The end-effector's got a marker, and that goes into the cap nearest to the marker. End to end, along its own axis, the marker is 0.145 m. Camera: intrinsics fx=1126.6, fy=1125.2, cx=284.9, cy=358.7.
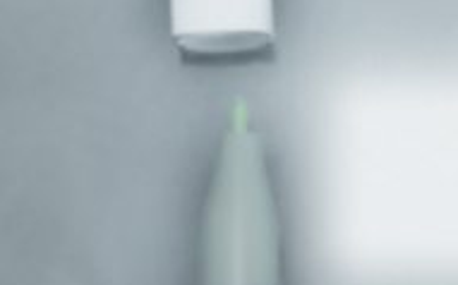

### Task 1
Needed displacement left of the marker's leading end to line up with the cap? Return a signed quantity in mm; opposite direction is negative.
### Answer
2.1
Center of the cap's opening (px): [223, 43]
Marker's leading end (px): [239, 94]
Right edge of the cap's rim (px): [266, 42]
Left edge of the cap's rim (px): [181, 44]
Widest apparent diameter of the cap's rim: 84 px
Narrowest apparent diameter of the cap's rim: 19 px
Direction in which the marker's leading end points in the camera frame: [0.00, -1.00, -0.05]
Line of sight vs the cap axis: 77 degrees
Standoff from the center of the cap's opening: 7.6 mm
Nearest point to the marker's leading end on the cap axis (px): [225, 95]
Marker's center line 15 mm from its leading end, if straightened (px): [243, 196]
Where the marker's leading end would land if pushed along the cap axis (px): [238, 42]
